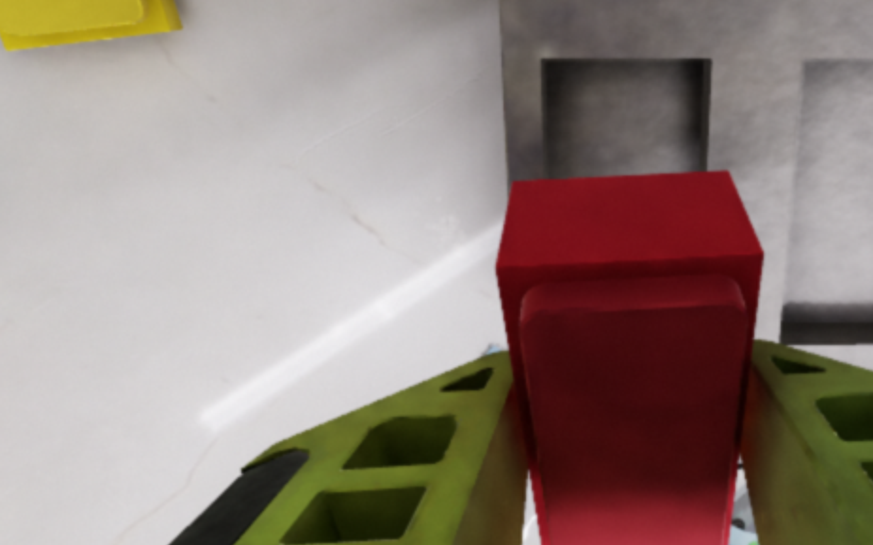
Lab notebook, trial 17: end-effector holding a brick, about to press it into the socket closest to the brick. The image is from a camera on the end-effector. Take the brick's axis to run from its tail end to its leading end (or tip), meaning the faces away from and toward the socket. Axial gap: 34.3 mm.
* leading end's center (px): [625, 333]
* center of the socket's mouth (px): [625, 211]
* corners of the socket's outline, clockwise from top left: [540, 58], [712, 58], [699, 346], [548, 347]
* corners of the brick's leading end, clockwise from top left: [511, 180], [729, 169], [707, 444], [548, 454]
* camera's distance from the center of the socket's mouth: 13.2 cm
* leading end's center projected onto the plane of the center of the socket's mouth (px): [619, 252]
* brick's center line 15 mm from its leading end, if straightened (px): [629, 388]

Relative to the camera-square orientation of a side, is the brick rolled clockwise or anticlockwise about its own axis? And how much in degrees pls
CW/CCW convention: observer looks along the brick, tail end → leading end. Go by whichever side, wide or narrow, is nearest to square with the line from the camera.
2.4 deg clockwise

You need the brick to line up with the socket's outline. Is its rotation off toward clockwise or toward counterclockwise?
It's off toward counterclockwise.

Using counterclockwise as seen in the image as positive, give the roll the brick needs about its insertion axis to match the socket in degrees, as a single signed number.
-2.4

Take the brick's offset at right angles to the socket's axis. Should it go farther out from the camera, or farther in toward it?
Farther in toward the camera, 9.8 mm.

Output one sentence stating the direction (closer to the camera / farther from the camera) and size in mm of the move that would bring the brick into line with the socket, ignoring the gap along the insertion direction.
Move it 9.8 mm closer to the camera.

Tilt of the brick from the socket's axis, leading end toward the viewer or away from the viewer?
toward

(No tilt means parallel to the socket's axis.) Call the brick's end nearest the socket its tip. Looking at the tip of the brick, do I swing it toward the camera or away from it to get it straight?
Away

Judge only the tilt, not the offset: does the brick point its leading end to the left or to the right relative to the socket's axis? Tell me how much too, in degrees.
0.4 deg left

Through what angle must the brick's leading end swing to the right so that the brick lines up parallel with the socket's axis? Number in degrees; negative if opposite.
+0.4
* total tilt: 14.9 deg
